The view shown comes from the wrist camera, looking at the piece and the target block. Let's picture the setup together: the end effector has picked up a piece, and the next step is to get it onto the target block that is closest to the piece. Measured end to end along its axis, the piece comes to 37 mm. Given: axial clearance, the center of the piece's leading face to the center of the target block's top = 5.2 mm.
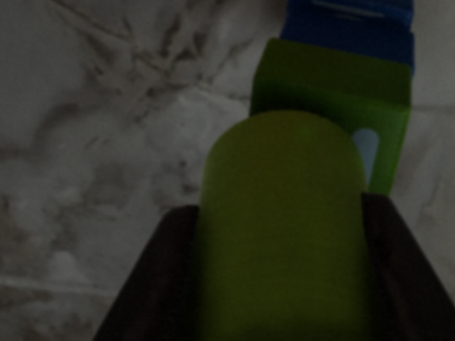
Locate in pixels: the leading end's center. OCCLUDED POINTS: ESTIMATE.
(283, 172)
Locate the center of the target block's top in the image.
(320, 154)
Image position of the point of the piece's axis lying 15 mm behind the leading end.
(285, 243)
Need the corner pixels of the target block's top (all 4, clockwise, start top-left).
(252, 76), (412, 107), (383, 227), (239, 196)
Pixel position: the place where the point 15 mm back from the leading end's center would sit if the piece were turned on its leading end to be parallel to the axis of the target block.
(265, 243)
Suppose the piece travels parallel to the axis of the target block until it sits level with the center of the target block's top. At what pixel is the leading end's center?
(289, 151)
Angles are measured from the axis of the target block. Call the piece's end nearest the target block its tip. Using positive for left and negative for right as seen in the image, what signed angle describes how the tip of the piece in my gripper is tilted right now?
11.4°
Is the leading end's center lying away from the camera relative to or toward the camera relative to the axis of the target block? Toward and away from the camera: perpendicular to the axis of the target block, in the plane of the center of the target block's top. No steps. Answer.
Away
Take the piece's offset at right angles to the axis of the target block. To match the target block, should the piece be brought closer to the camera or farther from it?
Closer
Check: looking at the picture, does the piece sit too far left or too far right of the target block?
Too far left
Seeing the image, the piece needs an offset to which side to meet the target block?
The right
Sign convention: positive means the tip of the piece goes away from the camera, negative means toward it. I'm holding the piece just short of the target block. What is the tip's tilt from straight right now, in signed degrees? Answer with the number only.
2.6
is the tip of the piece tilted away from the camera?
yes
